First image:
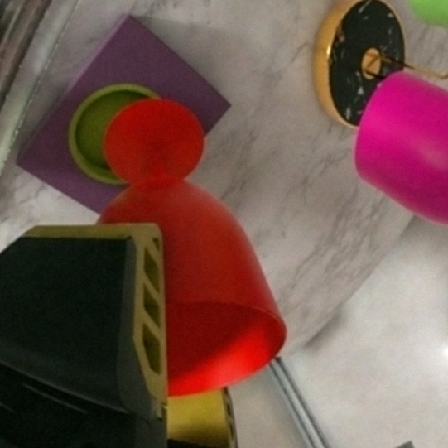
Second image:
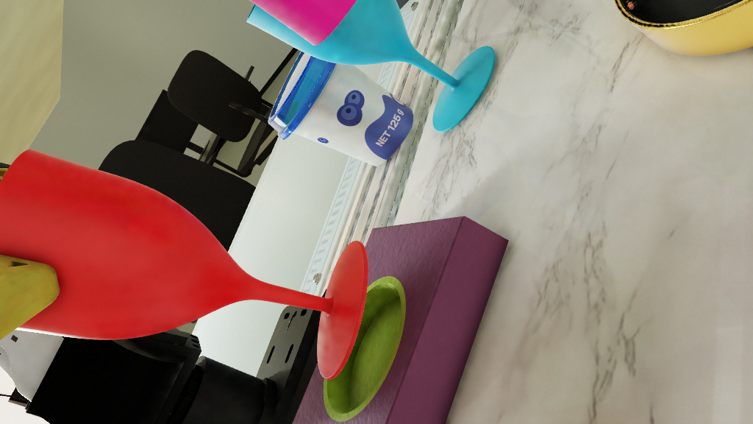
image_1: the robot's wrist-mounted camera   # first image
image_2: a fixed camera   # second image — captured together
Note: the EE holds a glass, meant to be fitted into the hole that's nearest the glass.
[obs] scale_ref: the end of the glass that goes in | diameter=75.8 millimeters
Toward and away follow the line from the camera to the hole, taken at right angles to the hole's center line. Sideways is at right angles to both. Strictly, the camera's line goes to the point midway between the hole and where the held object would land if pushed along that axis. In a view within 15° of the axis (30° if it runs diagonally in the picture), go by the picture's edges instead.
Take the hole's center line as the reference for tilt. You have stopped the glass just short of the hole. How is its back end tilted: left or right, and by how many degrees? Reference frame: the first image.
Left, 12°
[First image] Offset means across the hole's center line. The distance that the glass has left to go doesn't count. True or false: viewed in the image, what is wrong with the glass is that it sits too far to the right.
True
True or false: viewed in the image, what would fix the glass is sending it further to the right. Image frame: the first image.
False
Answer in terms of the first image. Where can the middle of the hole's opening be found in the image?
(122, 136)
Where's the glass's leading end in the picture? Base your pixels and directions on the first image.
(154, 146)
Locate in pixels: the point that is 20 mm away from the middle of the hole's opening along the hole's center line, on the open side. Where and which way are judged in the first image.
(127, 146)
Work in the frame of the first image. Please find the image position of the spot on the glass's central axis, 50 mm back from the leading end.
(158, 184)
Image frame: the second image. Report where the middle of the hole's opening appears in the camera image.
(362, 345)
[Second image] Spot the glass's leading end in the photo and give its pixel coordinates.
(342, 308)
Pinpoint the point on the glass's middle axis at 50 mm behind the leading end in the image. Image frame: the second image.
(252, 289)
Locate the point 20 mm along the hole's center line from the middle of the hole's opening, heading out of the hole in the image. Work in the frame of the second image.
(332, 332)
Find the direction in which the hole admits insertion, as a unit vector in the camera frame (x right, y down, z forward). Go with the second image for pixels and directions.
[0.83, 0.44, 0.34]
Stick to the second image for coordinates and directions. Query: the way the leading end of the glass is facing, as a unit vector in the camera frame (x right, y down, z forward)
[0.92, 0.25, 0.29]
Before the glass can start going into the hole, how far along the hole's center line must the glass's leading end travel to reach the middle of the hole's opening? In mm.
25 mm
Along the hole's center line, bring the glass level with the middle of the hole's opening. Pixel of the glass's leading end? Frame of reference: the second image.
(381, 326)
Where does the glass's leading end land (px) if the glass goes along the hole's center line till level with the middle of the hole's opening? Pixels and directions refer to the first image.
(146, 134)
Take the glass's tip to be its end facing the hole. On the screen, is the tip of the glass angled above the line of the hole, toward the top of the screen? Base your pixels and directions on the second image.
Yes
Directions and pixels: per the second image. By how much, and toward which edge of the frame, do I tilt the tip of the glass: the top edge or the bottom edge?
11° toward the bottom edge
